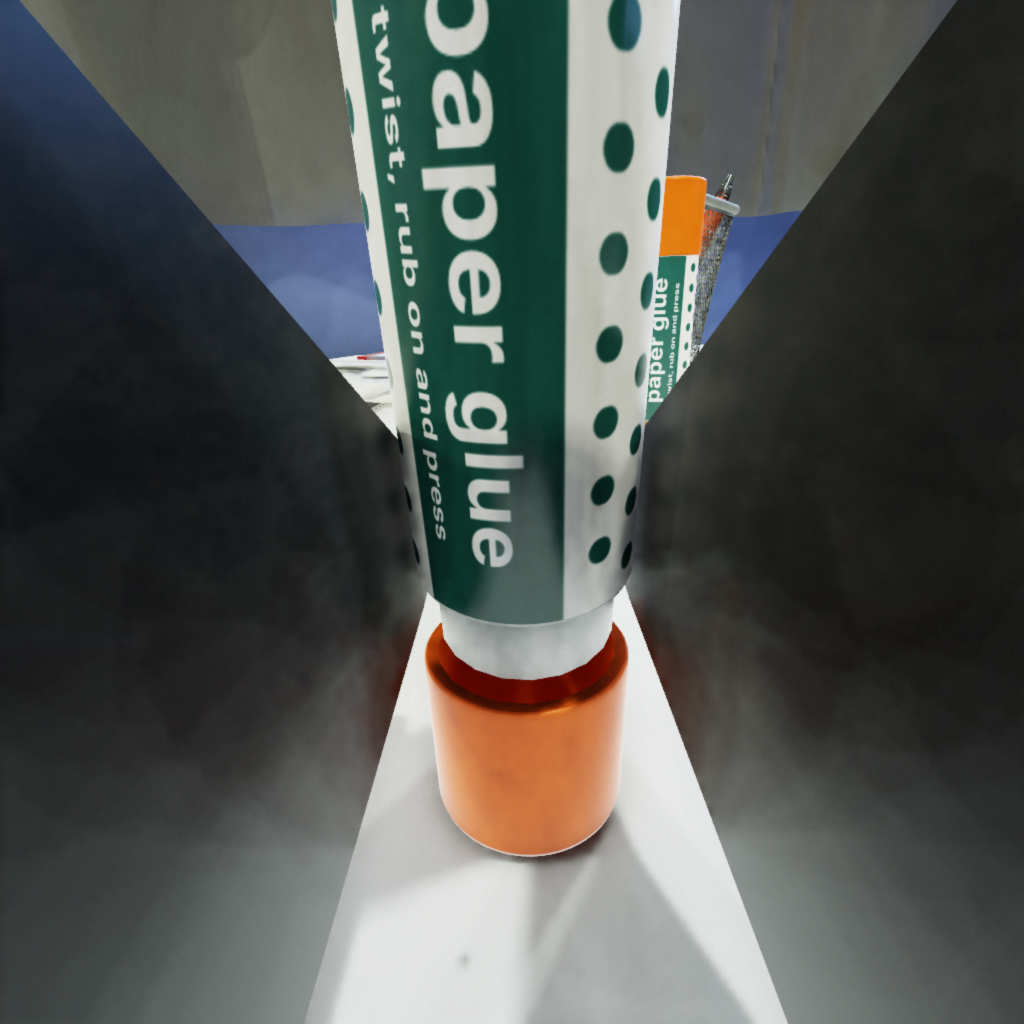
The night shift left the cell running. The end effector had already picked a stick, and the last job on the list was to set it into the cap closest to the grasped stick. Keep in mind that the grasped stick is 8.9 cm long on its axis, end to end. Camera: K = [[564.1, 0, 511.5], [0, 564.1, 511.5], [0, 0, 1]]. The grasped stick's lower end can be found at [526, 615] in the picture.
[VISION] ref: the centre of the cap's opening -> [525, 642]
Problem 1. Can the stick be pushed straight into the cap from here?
No. Tilt the stick's rear end 8° away from the viewer, pivoting on its lower end. Then push it straight in.
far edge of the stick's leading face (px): [525, 566]
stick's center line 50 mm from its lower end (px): [512, 204]
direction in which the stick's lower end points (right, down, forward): [0.04, 0.86, 0.50]
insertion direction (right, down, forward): [0.03, 0.92, 0.39]
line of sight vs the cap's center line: 54°
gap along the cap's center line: 4.6 mm
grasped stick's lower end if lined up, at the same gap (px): [525, 614]
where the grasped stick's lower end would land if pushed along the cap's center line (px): [527, 643]
